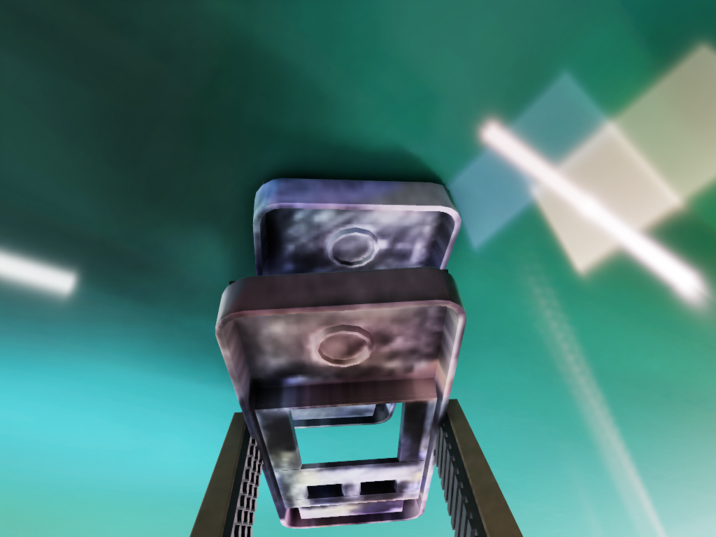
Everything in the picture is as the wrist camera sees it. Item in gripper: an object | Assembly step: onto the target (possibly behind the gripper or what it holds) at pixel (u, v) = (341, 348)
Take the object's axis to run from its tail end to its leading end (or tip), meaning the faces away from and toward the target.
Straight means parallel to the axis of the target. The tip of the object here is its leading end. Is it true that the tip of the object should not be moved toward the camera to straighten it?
No
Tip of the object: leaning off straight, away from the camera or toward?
Away
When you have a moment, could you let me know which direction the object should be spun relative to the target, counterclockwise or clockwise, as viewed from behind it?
Clockwise
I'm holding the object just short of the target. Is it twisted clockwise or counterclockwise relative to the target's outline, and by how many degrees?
Counterclockwise, 7 degrees.
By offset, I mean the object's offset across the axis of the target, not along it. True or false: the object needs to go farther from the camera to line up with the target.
False
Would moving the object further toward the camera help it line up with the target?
Yes
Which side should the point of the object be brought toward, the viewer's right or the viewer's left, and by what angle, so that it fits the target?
The viewer's left, 2°
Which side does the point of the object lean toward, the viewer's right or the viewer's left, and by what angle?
The viewer's right, 2°
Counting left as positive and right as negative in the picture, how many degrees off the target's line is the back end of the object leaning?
2°
